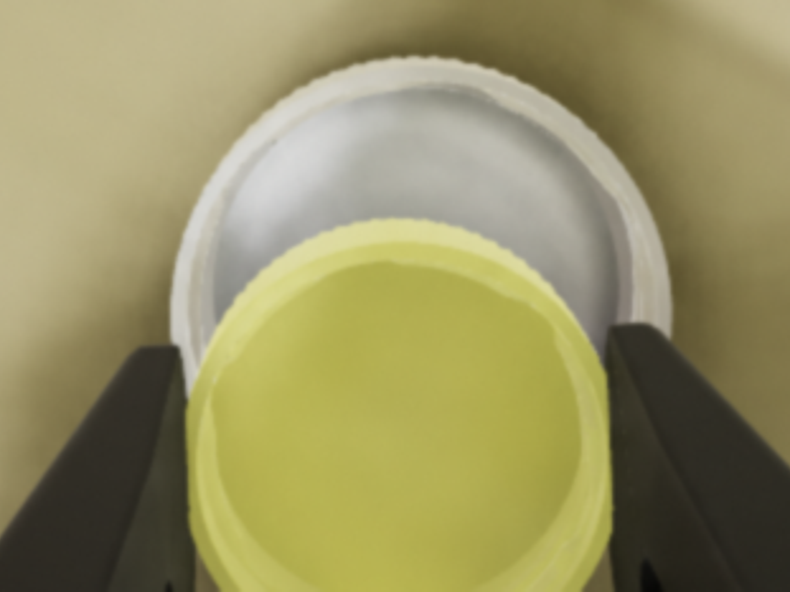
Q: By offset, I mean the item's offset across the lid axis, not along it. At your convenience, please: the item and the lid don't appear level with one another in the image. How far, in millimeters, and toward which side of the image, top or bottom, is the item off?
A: Toward the bottom, 4.9 mm
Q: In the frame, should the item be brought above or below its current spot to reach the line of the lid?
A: Above
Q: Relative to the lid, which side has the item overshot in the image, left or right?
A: Left
